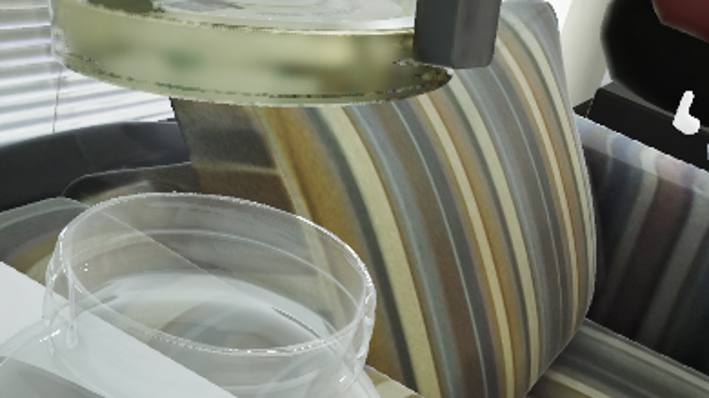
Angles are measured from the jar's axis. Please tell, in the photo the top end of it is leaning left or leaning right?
left

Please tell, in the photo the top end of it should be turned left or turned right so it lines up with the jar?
right

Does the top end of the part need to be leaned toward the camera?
Yes

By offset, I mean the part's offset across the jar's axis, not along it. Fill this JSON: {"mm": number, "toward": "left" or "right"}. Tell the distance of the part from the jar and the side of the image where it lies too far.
{"mm": 0.8, "toward": "left"}

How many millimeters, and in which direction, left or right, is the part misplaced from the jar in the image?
0.8 mm, left
